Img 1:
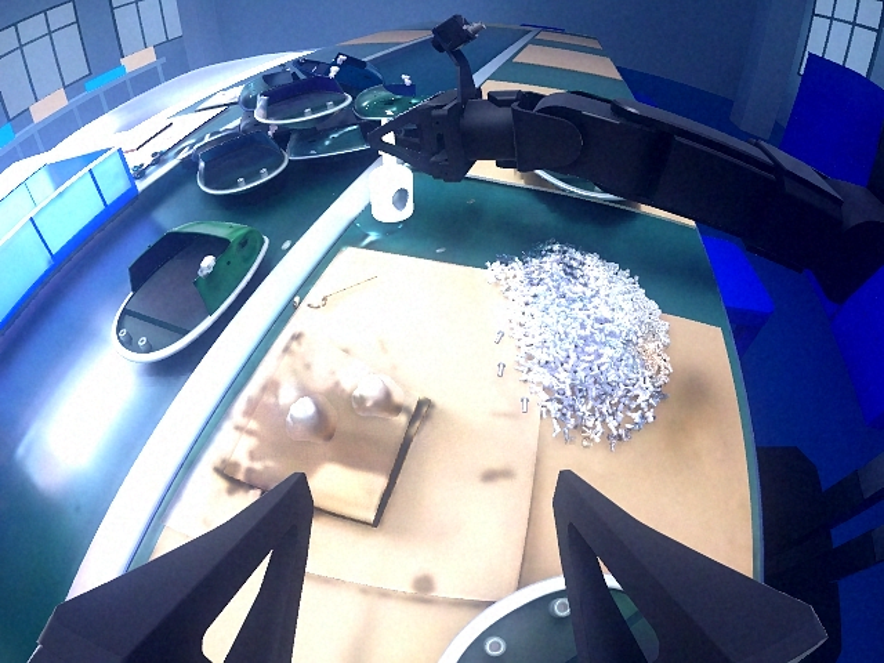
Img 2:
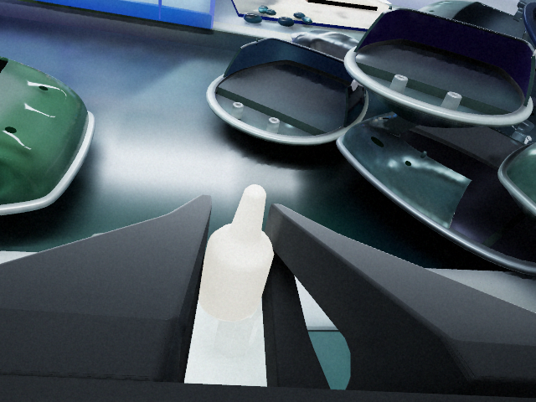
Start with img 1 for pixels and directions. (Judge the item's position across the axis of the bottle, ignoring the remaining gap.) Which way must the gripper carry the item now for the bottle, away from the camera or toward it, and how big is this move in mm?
Away from the camera, 2.7 mm.

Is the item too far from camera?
No

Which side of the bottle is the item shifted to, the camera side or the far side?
The camera side, 2.7 mm.

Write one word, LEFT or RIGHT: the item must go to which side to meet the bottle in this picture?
RIGHT

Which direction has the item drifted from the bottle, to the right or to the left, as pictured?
It has drifted to the left.

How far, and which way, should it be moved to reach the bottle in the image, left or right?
2.0 mm right
